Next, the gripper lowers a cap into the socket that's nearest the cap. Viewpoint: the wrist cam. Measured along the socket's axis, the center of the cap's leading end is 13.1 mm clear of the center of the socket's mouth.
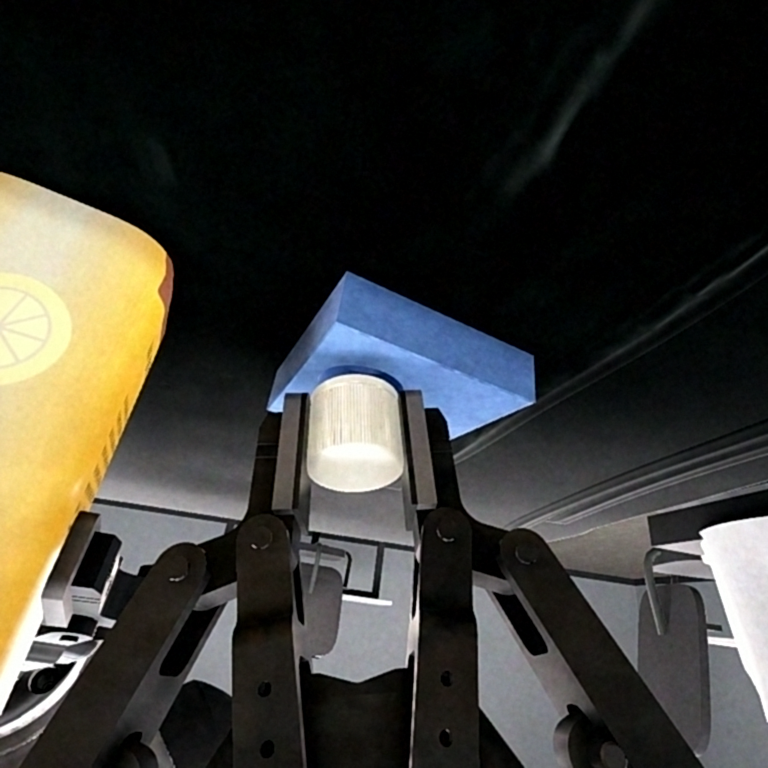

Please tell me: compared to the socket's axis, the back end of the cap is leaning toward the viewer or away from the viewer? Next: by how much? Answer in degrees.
Toward, 12°
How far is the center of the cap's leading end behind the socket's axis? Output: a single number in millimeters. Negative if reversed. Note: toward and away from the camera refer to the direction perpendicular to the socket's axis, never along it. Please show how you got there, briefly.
Leading end at x=354, y=402, socket at x=360, y=387
Gap along the axis ≈ 13.1 mm
Pushed straight in, it lands at x=360, y=368
Its miss has a component of 19.1 px toward the viewer
Scale that way ≈ 1.31 px/mm
Offset = 19.1 / 1.31 = 14.6 mm
=> -14.6
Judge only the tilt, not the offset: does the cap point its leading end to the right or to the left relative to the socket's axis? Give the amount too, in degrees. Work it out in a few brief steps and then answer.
Leading end at x=354, y=402
20 mm back along its center line: x=355, y=455
If it were straight, that would be at x=344, y=460
The difference has a component of 10.1 px to the right
At about 3.29 px/mm, that's 10.1 / 3.29 = 3.1 mm
Its back end leans asin(3.1 / 20) = 9° that way, so its leading end points to the left
=> Left, 9°
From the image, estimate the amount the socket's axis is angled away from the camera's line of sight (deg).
63°
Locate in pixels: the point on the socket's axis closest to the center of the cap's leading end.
x=355, y=419
